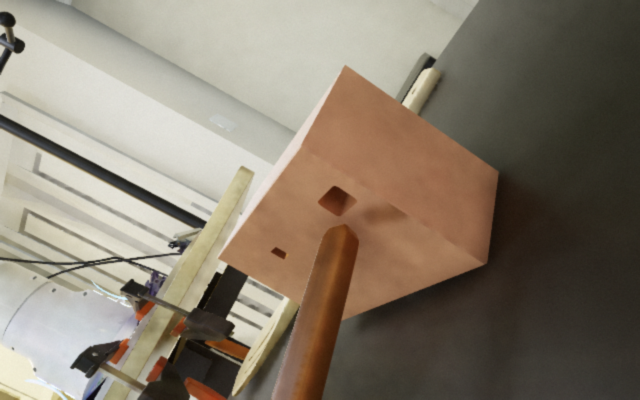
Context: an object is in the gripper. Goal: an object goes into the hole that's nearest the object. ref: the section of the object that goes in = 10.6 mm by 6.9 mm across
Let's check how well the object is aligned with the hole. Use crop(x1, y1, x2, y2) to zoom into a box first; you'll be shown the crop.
crop(290, 150, 520, 380)
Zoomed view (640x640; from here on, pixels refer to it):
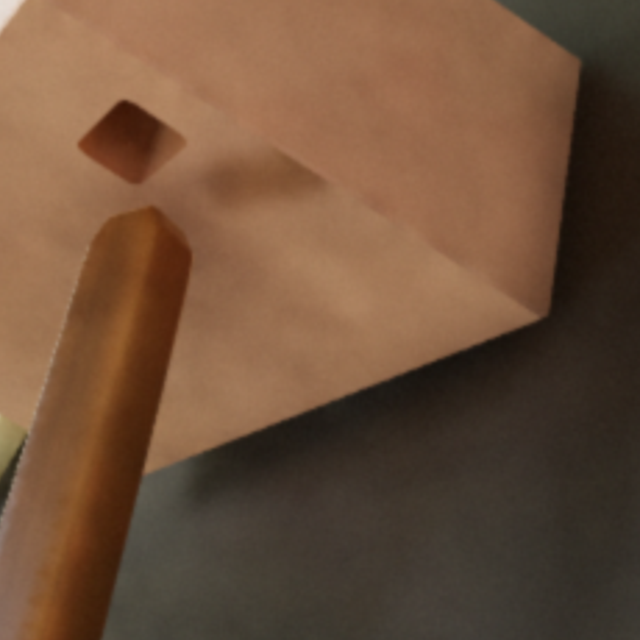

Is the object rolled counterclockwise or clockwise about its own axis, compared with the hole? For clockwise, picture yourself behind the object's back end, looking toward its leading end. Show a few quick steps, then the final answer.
Across its leading end, its midline runs from (128, 206) to (167, 240)
Matched to the hole, that would run from (120, 209) to (175, 236)
So it's rolled about 22° clockwise
=> clockwise

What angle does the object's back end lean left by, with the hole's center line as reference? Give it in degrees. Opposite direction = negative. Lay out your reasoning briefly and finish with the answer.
Leading end at (148, 223)
30 mm back along its center line: (72, 504)
If it were straight, that would be at (43, 491)
The difference has a component of 31.9 px right
At about 11.4 px/mm, that's 31.9 / 11.4 = 2.8 mm
Its back end leans asin(2.8 / 30) = 5° that way, so its leading end points left
=> -5

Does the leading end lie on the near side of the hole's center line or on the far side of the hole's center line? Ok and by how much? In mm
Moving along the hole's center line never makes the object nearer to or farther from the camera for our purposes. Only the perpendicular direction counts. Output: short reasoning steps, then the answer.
Leading end at (148, 223), hole at (130, 144)
Gap along the axis ≈ 3.7 mm
Pushed straight in, it lands at (159, 195)
Its miss has a component of 36.6 px to the far side
Scale that way ≈ 5.56 px/mm
Offset = 36.6 / 5.56 = 6.6 mm
=> far side, 6.6 mm
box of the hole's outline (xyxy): [71, 96, 193, 187]
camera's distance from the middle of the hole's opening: 11.5 cm
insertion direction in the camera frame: [0.34, -0.74, 0.57]
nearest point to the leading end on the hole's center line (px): (118, 172)
